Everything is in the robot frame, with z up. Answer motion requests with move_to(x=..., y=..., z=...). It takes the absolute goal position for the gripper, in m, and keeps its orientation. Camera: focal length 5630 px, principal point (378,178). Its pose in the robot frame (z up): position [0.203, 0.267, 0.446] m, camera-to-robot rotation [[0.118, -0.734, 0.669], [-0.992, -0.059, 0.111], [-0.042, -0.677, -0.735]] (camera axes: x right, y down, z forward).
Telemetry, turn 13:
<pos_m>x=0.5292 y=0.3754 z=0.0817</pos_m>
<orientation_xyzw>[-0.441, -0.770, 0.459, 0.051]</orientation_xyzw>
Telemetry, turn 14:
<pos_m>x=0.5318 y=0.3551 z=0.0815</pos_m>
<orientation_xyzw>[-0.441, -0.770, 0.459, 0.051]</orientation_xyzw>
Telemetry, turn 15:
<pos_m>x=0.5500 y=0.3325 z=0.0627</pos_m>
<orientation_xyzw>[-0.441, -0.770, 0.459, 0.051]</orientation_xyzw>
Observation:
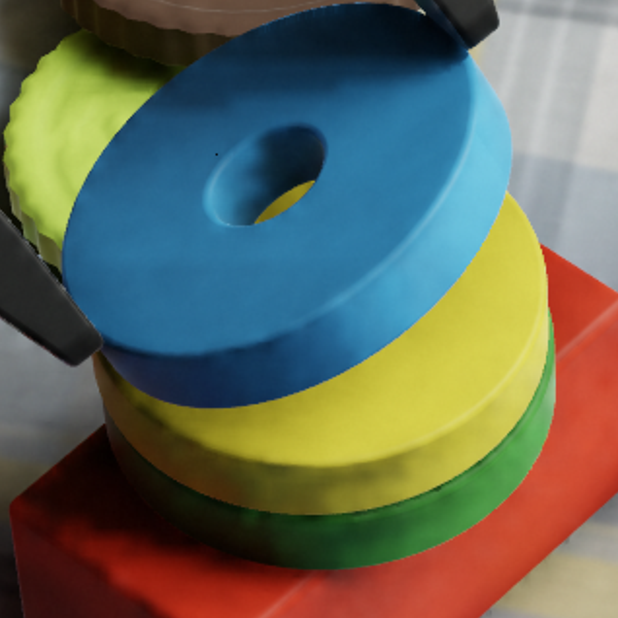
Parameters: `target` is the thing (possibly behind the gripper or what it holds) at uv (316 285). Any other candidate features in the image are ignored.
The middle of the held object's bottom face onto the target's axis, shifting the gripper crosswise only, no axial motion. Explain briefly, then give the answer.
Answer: Now at x=0.5500 y=0.3325 z=0.0627
Move by x=0.0023 y=-0.0003 z=0.0000
x: 0.5500 + 0.0023 = 0.5523
y: 0.3325 - 0.0003 = 0.3322
z: 0.0627 + 0.0000 = 0.0627
Final answer: move_to(x=0.5523, y=0.3322, z=0.0627)
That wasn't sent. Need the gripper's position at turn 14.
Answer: x=0.5318 y=0.3551 z=0.0815
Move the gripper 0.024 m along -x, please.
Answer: move_to(x=0.5260, y=0.3325, z=0.0627)
